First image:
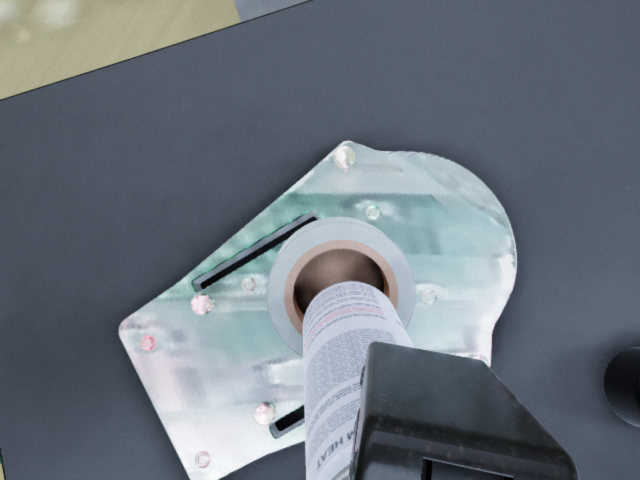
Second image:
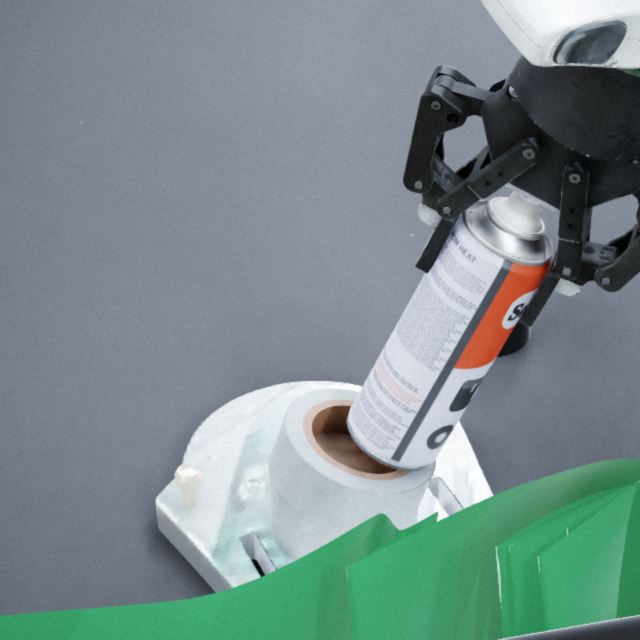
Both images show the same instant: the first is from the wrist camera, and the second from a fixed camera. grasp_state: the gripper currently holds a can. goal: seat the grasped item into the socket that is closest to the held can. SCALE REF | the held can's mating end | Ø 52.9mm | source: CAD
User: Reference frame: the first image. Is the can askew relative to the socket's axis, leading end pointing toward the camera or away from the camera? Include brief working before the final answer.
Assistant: If it were straight, the can would be seen about 18° from end-on
It's seen about 24° from end-on
Its back end leans 24 - 18 = 6° away from the camera, so its leading end points toward the camera
Final answer: toward

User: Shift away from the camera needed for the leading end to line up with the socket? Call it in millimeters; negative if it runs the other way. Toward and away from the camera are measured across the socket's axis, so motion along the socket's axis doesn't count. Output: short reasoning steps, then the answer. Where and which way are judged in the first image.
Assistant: The first image: leading end at [349, 323], socket at [341, 296]
The second image: leading end at [390, 438], socket at [361, 439]
Let g be the gap along the axis, d the offset away from the first image's camera, and s the offset to the right in the first image
s ≈ 0.6 mm
In the first image it looks 16.1 mm out along the axis: 0.26 g + 0.97 d = 16.1
In the second image it looks 6.5 mm out along the axis: 0.81 g + 0.22 d + 0.54 s = 6.5
Solving: g = 3.4 mm, d = 15.7 mm
Final answer: -15.7
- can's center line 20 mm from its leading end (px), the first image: [353, 339]
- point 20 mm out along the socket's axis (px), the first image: [343, 305]
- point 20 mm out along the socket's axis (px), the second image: [372, 410]
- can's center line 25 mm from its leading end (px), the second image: [410, 403]
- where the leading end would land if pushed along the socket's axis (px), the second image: [388, 443]
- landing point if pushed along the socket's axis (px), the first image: [348, 321]

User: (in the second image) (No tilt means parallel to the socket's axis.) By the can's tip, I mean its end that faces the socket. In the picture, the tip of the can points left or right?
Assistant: left

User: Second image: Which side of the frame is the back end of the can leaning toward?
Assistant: Right

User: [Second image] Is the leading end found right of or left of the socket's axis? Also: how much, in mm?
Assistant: right, 14.3 mm
